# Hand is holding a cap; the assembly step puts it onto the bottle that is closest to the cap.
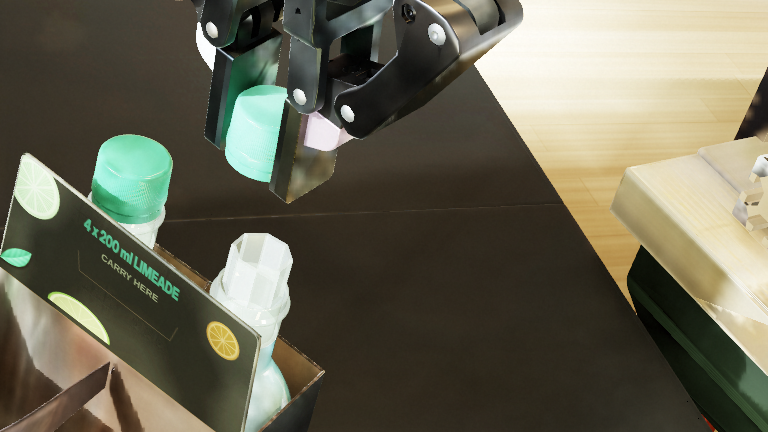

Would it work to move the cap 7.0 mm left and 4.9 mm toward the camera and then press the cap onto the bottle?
Not yet. That move goes the wrong way. Move the cap 7.0 mm right and 4.9 mm toward the camera. Then push it straight on.
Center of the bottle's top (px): (262, 252)
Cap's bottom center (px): (263, 158)
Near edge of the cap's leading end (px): (257, 180)
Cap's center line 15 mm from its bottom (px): (273, 119)
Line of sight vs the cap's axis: 54°
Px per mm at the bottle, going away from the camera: 2.0
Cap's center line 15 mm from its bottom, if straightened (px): (273, 119)
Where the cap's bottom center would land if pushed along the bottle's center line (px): (243, 237)
